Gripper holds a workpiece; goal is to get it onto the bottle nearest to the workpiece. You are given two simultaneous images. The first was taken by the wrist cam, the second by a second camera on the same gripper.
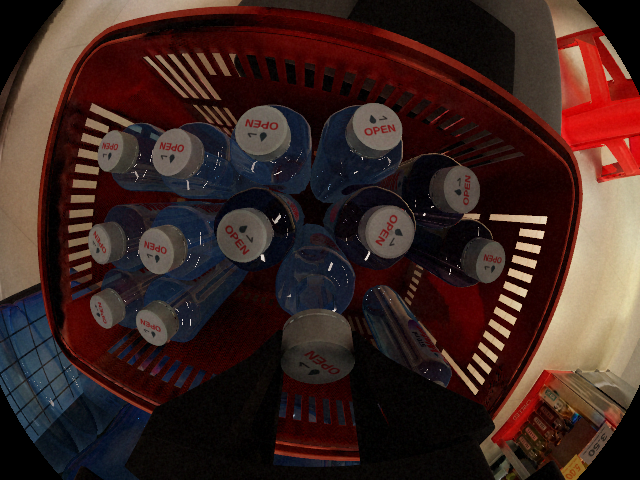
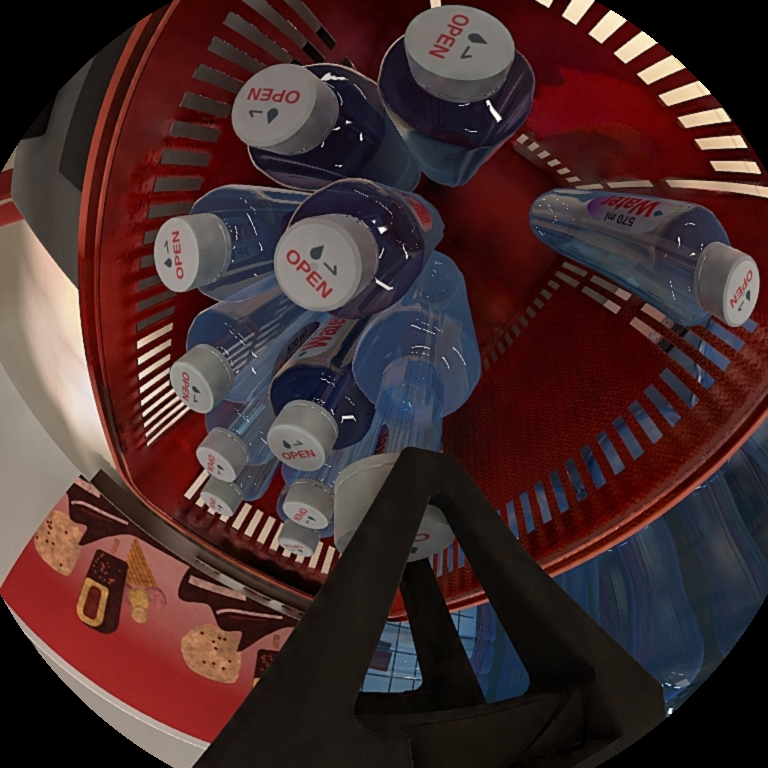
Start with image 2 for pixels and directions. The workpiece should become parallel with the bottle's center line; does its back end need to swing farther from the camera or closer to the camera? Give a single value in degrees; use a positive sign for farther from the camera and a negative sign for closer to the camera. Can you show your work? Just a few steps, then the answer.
If it were straight, the workpiece would be seen about 53° from end-on
It's seen about 57° from end-on
Its back end leans 57 - 53 = 4° farther from the camera, so its leading end points closer to the camera
Answer: -4
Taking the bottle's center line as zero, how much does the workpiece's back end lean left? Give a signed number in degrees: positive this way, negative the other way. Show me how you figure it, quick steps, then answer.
Leading end at x=390, y=486
10 mm back along its center line: x=393, y=516
If it were straight, that would be at x=383, y=514
The difference has a component of 9.5 px right
At about 3.69 px/mm, that's 9.5 / 3.69 = 2.6 mm
Its back end leans asin(2.6 / 10) = 15° that way, so its leading end points left
Answer: -15
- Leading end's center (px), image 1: x=316, y=333
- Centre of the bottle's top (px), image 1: x=316, y=302
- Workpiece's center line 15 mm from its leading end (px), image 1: x=317, y=358
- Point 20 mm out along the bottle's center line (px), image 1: x=317, y=317
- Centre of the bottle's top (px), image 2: x=407, y=408
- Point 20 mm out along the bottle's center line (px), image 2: x=400, y=444
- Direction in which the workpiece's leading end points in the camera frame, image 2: [-0.07, -0.61, 0.79]
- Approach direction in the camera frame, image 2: [0.18, -0.54, 0.82]
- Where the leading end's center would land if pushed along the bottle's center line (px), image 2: x=406, y=409
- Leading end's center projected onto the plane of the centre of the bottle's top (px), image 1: x=315, y=302
